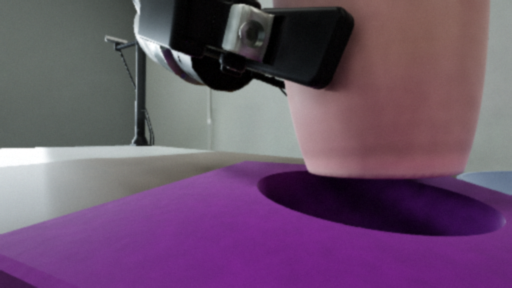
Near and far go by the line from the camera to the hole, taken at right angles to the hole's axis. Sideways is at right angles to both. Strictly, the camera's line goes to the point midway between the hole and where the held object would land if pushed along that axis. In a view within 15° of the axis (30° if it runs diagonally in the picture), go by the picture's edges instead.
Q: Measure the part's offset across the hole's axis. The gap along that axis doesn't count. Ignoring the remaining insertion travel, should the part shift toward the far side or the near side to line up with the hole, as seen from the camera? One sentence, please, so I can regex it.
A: It should shift toward the near side.
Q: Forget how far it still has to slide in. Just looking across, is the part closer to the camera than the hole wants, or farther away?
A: farther away
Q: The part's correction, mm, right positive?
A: -7.2 mm
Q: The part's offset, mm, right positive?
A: 7.2 mm
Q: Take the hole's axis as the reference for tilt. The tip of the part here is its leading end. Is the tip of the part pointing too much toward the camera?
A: Yes
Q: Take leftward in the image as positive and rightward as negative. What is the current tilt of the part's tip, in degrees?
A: -6.2°
